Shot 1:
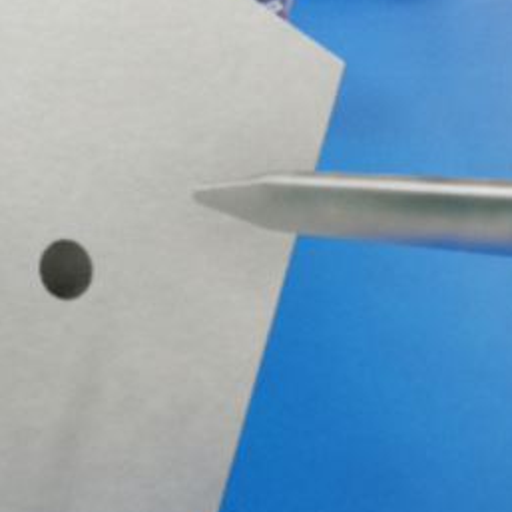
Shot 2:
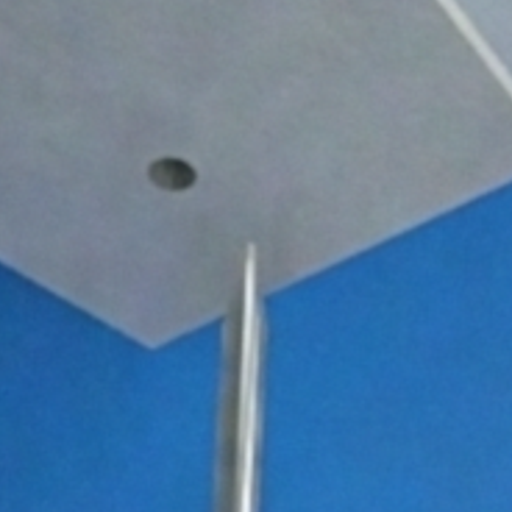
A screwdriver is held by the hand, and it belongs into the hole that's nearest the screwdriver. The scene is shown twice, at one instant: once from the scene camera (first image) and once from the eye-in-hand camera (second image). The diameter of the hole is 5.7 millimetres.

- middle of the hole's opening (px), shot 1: [66, 269]
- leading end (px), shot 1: [199, 195]
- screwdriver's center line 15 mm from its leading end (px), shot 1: [340, 205]
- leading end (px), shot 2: [249, 246]
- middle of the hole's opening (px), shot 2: [172, 174]
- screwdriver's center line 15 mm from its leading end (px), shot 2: [241, 381]
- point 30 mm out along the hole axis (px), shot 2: [156, 415]
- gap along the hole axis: 10 mm
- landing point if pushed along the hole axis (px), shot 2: [252, 166]
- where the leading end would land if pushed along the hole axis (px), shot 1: [131, 211]

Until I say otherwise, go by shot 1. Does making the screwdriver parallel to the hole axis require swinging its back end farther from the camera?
no

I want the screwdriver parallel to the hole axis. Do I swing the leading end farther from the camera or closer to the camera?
farther

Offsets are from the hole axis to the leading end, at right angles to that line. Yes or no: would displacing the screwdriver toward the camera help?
Yes

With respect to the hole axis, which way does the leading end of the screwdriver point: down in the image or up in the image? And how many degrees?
12.0° up

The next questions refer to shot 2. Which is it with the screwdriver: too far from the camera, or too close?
Too close to the camera, 2 mm.
